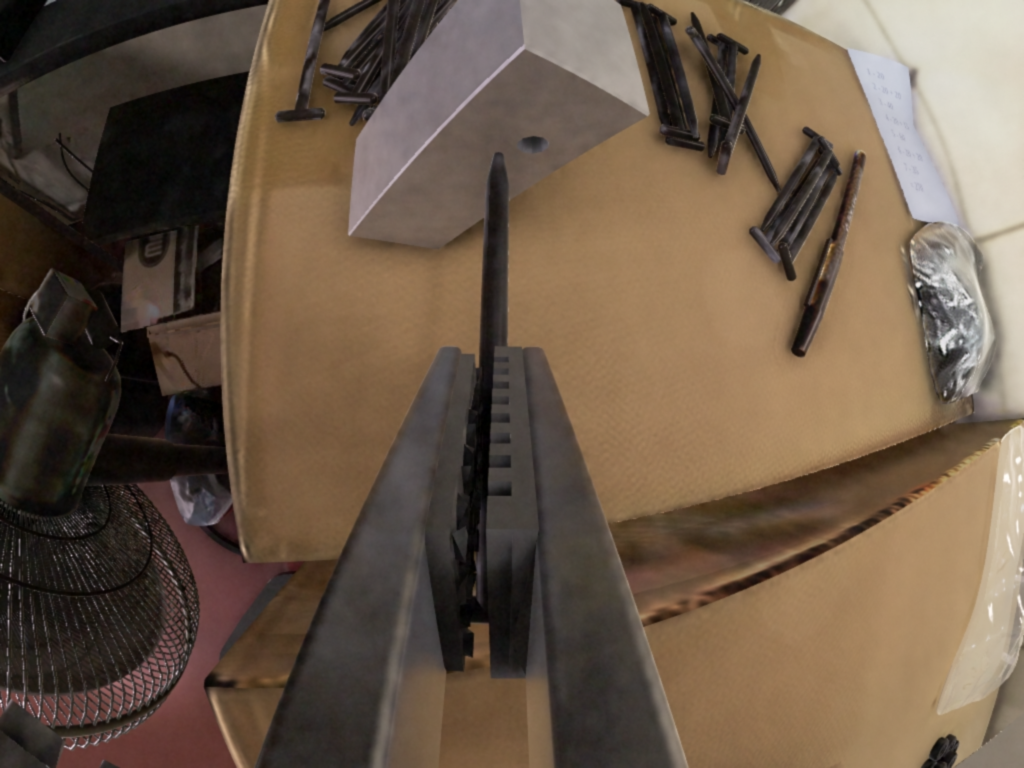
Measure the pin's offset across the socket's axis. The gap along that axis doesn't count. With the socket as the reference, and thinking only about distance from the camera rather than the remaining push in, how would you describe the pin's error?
Closer to the camera than the target
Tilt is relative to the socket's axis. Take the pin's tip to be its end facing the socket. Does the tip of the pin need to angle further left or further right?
Further left
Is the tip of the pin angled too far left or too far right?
Too far right
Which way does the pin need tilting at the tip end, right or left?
Left
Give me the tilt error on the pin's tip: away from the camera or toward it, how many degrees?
Away from the camera, 7°
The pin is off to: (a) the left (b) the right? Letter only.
a
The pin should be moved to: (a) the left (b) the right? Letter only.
b
